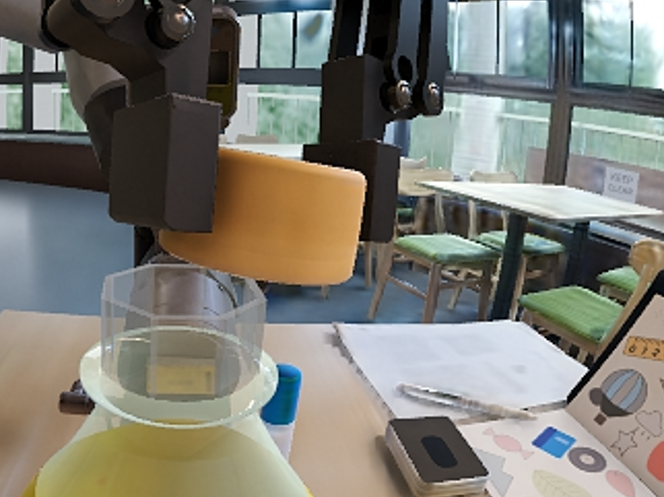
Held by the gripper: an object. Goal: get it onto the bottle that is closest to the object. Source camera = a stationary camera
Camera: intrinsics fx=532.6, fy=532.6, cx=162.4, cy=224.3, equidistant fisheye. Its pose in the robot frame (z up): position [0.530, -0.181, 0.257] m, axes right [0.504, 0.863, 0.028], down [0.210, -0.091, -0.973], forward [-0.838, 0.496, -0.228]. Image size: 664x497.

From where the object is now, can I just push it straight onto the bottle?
No. Swing the object's top 6 deg left and 5 deg toward the camera, pivoting on its lower end. Move the object 11.1 mm left and 5.7 mm toward the camera. Then slide it straight on.
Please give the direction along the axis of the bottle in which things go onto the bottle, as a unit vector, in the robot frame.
[0.00, 0.00, -1.00]
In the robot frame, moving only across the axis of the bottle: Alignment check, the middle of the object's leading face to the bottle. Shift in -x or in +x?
-x
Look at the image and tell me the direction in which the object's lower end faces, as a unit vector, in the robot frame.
[0.01, -0.14, -0.99]
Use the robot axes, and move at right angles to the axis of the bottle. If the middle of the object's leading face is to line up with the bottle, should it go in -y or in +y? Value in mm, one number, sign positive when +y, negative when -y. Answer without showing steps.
-12.3
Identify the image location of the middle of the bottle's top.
(182, 287)
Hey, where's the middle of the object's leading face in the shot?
(255, 257)
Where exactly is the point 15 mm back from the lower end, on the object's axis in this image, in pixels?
(270, 164)
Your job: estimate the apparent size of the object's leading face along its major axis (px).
196 px
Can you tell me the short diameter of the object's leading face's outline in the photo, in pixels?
37 px
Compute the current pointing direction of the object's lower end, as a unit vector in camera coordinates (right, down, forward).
[-0.15, 0.98, 0.15]
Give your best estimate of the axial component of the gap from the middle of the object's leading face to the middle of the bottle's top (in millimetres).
3.8 mm
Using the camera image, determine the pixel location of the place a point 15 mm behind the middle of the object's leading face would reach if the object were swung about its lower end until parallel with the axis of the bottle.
(261, 164)
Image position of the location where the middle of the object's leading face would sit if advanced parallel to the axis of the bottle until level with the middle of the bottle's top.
(253, 280)
